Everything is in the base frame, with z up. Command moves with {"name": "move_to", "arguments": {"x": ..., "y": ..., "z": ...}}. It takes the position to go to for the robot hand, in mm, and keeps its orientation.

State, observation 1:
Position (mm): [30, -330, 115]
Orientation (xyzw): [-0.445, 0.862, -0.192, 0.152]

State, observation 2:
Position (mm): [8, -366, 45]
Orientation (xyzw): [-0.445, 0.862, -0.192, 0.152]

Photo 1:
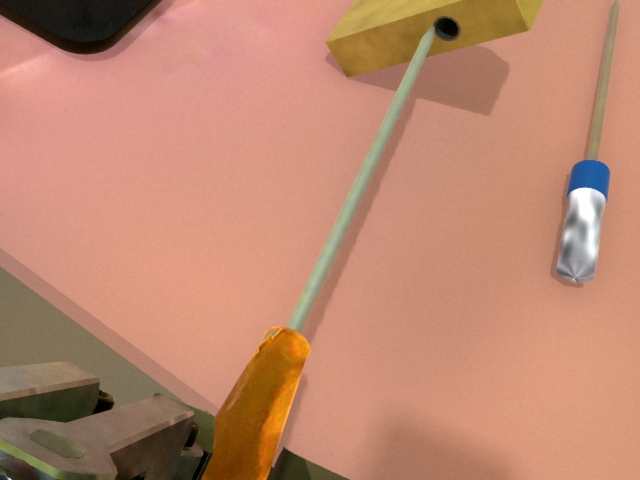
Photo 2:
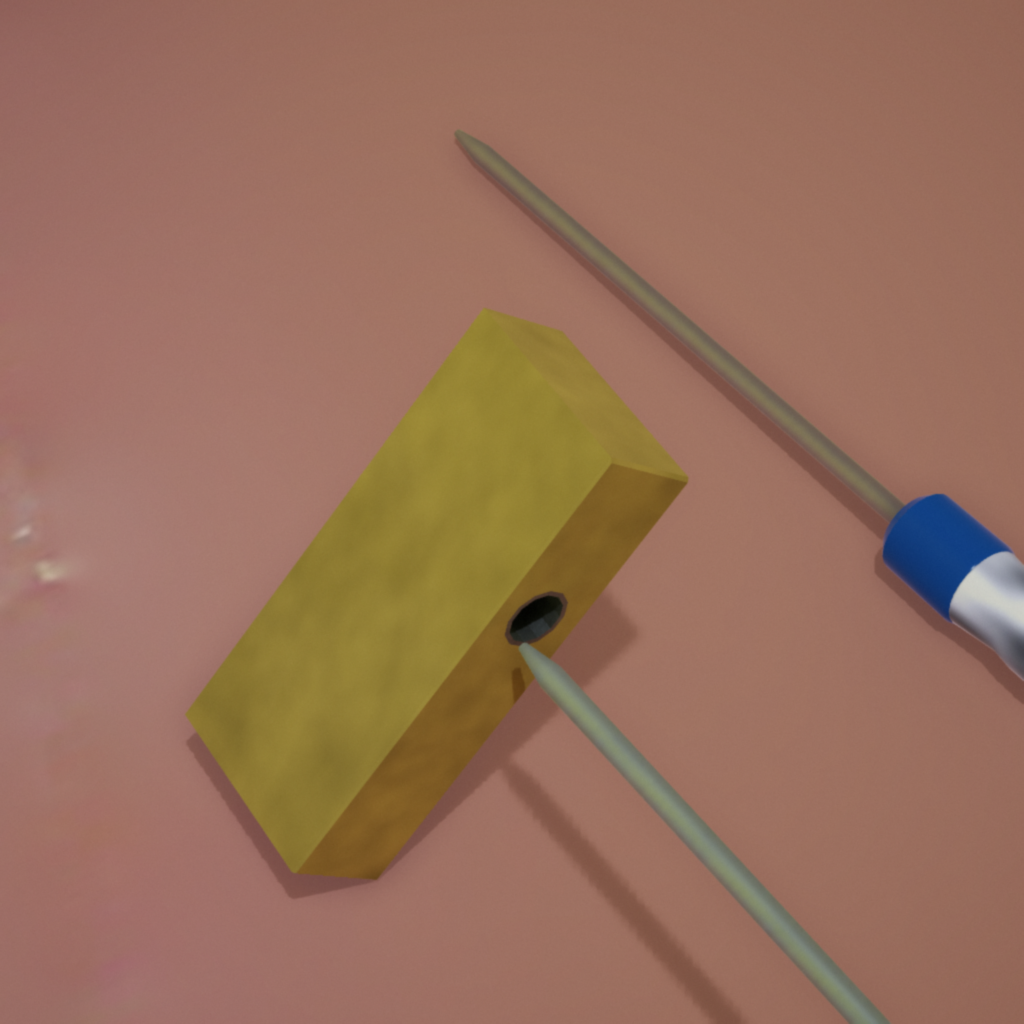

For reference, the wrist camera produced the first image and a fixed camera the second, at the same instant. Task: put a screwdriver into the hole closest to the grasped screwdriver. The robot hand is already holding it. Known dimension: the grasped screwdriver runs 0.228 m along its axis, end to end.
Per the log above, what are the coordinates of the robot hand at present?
[8, -366, 45]

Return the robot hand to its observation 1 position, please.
{"name": "move_to", "arguments": {"x": 30, "y": -330, "z": 115}}

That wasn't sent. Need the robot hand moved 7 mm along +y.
{"name": "move_to", "arguments": {"x": 8, "y": -359, "z": 45}}
